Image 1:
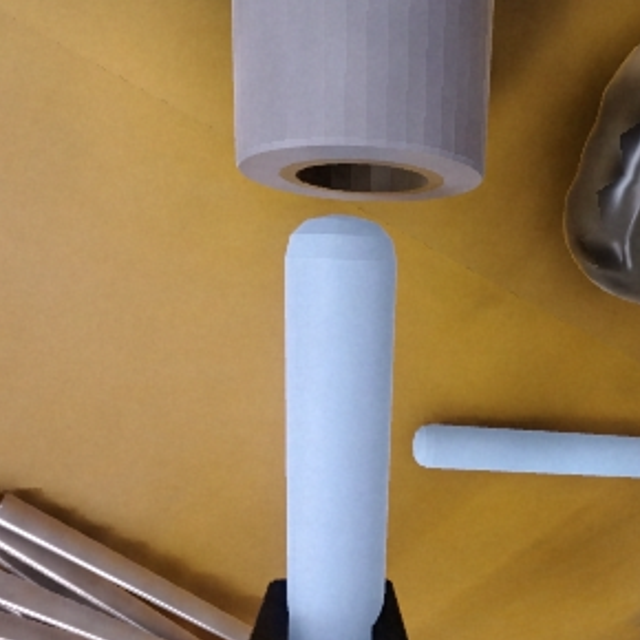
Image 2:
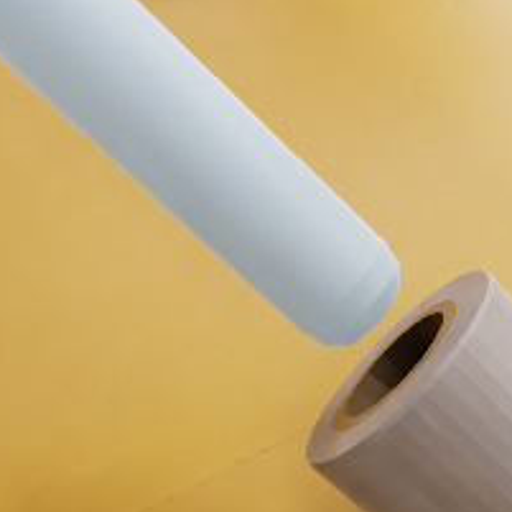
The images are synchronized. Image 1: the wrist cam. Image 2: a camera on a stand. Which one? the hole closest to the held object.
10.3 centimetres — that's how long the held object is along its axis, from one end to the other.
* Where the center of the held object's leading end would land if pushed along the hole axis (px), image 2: (406, 348)
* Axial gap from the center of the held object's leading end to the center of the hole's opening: 4 mm

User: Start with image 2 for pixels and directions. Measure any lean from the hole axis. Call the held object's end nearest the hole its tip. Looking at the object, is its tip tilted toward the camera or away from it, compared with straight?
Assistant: toward
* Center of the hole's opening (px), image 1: (362, 179)
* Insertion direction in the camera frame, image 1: [0.03, -0.99, -0.16]
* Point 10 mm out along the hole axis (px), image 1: (361, 264)
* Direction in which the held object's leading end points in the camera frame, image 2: [0.73, 0.65, 0.22]
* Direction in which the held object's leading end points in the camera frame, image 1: [0.04, -0.98, -0.20]
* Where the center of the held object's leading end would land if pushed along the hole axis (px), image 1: (343, 177)

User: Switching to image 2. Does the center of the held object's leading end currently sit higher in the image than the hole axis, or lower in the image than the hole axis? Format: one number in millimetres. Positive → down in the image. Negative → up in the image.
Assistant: -2

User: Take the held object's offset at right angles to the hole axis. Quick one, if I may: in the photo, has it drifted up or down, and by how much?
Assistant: Up, 2 mm
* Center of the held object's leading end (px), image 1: (342, 216)
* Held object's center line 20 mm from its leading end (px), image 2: (240, 192)
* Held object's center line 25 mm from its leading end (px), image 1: (339, 415)
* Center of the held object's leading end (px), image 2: (378, 321)
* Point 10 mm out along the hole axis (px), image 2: (327, 302)
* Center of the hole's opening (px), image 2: (392, 364)

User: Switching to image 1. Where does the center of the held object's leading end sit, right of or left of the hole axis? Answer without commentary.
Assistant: Left

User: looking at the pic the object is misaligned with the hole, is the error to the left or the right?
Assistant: to the left
